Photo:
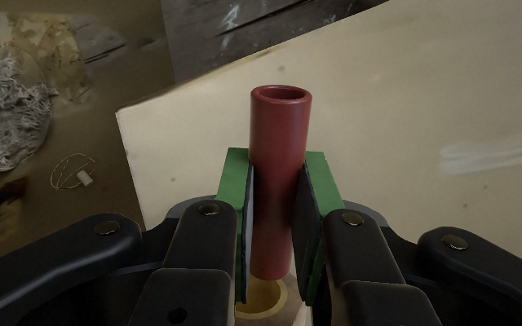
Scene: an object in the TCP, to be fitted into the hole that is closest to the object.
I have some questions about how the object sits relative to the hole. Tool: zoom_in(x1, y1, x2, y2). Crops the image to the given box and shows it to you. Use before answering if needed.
zoom_in(130, 36, 420, 326)
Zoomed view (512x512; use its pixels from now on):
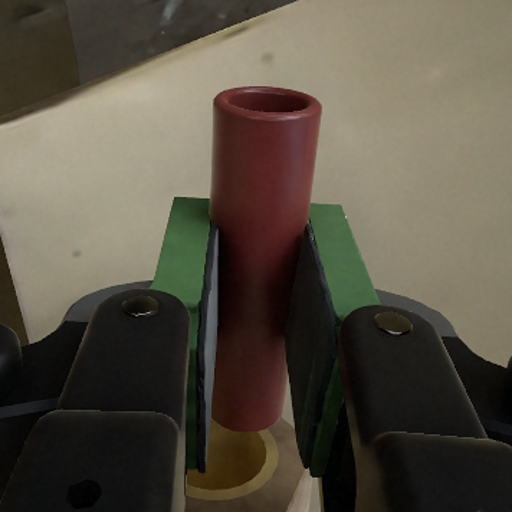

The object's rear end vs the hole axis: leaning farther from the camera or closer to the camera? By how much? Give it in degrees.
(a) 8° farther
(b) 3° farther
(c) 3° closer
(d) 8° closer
d

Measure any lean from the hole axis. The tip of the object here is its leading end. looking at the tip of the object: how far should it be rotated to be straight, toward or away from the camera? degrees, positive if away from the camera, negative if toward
-8°

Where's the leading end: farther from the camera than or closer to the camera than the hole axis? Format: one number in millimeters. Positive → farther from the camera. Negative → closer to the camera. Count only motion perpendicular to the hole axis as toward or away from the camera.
8.2

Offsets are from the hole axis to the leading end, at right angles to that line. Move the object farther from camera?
No

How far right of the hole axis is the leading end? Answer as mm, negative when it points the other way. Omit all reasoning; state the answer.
5.6

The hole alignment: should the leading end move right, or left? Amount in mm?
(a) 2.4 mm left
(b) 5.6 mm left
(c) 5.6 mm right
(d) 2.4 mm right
b

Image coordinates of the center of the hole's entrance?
(213, 448)

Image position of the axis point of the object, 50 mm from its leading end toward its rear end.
(260, 189)

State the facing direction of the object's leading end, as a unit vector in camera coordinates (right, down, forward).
[-0.05, 0.88, 0.47]

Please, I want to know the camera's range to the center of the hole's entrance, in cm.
12.6 cm

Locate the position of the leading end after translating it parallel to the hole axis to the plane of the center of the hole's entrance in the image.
(242, 424)
